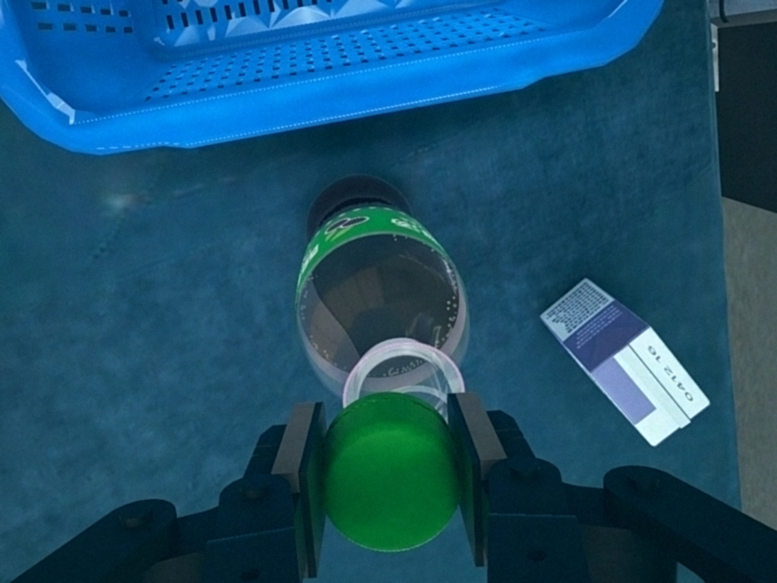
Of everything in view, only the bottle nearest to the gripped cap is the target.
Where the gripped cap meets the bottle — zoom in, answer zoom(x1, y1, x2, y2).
zoom(240, 300, 510, 570)
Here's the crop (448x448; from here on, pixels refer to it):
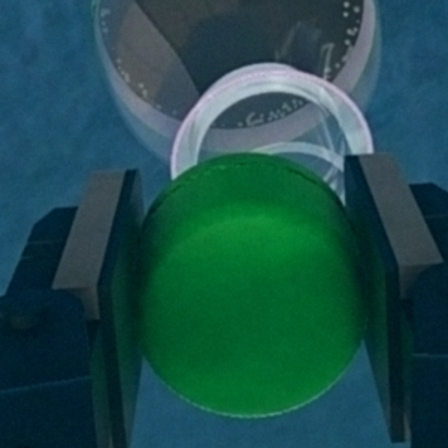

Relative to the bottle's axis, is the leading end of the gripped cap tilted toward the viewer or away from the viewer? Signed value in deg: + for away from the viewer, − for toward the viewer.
7

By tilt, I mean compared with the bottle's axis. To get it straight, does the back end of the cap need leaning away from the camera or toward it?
Away from the camera

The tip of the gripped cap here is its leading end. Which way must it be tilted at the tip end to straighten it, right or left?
left

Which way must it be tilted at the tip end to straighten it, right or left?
left

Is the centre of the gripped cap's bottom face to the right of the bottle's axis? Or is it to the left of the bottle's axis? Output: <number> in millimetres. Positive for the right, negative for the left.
-6.7
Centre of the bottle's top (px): (286, 217)
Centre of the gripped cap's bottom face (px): (247, 255)
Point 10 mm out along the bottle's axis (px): (296, 255)
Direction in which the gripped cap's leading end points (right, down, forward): [-0.03, -0.22, 0.97]
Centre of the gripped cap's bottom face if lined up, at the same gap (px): (295, 251)
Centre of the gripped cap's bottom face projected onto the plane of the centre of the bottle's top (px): (240, 221)
